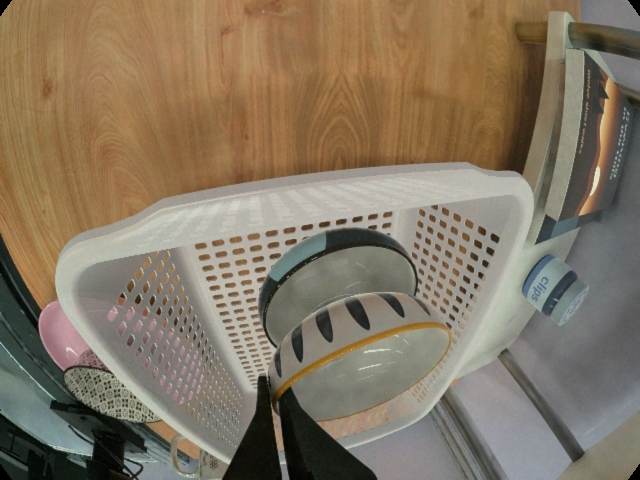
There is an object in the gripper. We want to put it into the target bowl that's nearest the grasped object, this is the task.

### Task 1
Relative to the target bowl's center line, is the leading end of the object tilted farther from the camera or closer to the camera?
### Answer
closer

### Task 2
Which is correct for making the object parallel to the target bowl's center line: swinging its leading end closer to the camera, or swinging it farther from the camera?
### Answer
farther

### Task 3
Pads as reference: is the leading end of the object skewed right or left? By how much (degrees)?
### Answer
left, 4 degrees

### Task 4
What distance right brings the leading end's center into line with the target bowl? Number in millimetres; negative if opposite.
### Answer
6.0

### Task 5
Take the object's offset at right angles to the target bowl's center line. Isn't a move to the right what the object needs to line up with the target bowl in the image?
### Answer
Yes
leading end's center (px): (339, 319)
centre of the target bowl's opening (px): (346, 313)
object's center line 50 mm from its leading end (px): (367, 382)
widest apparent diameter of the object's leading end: 75 px
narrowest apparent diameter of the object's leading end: 41 px
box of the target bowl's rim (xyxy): [266, 247, 416, 359]
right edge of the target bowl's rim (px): (415, 278)
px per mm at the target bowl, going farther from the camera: 0.9
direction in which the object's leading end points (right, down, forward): [-0.28, -0.56, 0.78]
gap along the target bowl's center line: 3.2 mm
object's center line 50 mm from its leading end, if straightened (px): (366, 380)
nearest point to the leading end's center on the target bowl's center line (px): (347, 316)
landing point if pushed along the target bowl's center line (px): (338, 316)
